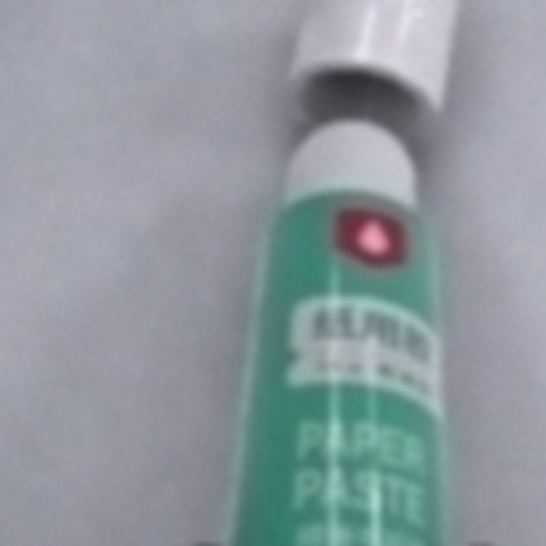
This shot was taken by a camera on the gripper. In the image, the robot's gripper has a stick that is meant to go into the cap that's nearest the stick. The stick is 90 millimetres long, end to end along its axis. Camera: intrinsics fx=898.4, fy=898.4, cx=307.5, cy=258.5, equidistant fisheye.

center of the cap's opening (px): (361, 108)
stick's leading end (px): (351, 164)
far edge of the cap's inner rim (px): (353, 141)
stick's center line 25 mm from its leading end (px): (347, 282)
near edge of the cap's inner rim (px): (369, 71)
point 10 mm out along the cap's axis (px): (349, 159)
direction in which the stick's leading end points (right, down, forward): [0.06, -0.73, 0.68]
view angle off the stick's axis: 41 degrees
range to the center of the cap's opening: 14.7 cm
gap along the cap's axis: 10.1 mm
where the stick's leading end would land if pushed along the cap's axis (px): (363, 112)
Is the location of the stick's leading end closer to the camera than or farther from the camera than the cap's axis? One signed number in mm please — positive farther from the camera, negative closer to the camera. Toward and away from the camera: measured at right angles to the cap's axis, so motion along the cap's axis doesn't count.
+1.0
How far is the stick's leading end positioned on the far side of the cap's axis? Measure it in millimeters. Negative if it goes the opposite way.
+1.0
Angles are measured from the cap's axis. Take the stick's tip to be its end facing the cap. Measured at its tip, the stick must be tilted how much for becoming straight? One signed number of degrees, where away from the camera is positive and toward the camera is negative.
-19°
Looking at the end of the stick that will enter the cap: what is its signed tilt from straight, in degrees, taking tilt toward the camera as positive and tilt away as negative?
-19°
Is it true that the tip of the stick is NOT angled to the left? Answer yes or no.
no
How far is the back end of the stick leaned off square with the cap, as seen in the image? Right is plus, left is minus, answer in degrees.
7°
